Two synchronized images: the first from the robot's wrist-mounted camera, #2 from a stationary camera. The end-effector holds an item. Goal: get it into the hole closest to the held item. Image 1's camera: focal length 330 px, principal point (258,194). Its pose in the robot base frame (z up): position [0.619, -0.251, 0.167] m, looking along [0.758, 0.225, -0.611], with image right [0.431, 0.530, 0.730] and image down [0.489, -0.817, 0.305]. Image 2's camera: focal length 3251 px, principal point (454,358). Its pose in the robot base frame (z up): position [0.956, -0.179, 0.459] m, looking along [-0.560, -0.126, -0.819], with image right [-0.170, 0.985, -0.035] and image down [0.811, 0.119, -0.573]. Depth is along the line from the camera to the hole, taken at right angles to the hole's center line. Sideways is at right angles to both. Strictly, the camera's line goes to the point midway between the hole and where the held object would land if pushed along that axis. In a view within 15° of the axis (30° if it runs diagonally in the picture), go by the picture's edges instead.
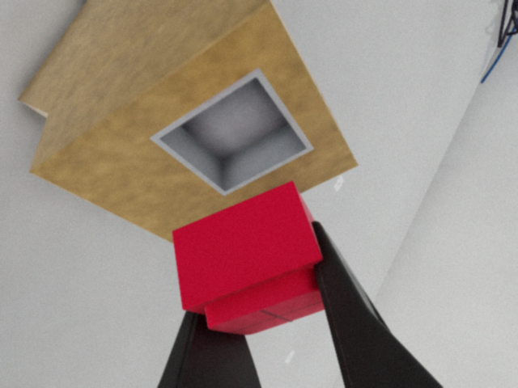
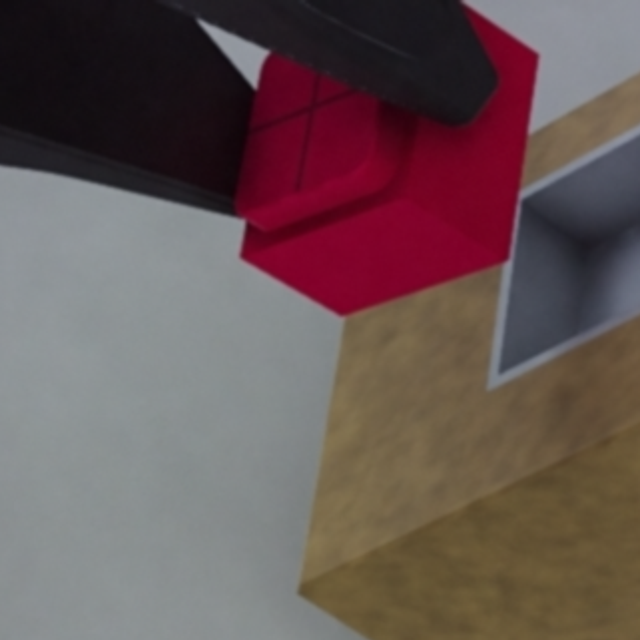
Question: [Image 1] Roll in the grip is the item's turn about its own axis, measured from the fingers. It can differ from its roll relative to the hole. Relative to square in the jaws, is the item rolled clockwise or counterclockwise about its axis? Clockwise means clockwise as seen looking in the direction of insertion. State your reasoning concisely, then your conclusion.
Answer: Across its leading end, its midline runs from (202,249) to (307,206)
Square in the fingers, that would run from (207,251) to (304,203)
So it's rolled about 10° clockwise
Final answer: Clockwise

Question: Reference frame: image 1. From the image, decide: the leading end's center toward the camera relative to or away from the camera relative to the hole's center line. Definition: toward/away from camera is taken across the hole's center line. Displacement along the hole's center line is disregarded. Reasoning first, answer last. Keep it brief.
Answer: Image 1: leading end at (253,228), hole at (238,143)
Image 2: leading end at (440,187), hole at (594,241)
Let g be the gap along the axis, d the offset away from image 1's camera, and s the offset to the right in image 1
s ≈ -0.3 mm
In image 1 it looks 23.4 mm out along the axis: 0.69 g + 0.72 d = 23.4
In image 2 it looks 20.9 mm out along the axis: 0.85 g - 0.21 d - 0.48 s = 20.9
Solving: g = 26.2 mm, d = 7.4 mm
Final answer: Away

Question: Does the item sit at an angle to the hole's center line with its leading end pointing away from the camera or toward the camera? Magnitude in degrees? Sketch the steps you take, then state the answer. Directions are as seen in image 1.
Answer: Leading end at (253,228)
20 mm back along its center line: (273,300)
If it were straight, that would be at (267,299)
The difference has a component of 3.1 px away from the camera
At about 1.43 px/mm, that's 3.1 / 1.43 = 2.2 mm
Its tail end leans asin(2.2 / 20) = 6° that way, so its leading end points toward the camera
Final answer: Toward, 6 degrees

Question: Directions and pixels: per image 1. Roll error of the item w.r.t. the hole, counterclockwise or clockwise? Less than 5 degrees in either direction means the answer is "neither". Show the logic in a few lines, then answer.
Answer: Across its leading end, its midline runs from (202,249) to (307,206)
Matched to the hole, that would run from (207,251) to (304,203)
So it's rolled about 9° clockwise
Final answer: Clockwise

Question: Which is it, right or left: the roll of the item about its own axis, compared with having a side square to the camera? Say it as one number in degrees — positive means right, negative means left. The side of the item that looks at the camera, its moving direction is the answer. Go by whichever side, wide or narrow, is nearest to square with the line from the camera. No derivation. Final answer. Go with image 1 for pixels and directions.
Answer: -14
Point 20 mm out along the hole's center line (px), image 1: (248,195)
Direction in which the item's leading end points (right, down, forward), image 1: [-0.25, -0.82, 0.51]
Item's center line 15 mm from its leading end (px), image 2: (361,137)
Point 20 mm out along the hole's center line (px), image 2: (495,165)
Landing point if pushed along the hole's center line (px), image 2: (571,286)
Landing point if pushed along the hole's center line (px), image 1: (240,160)
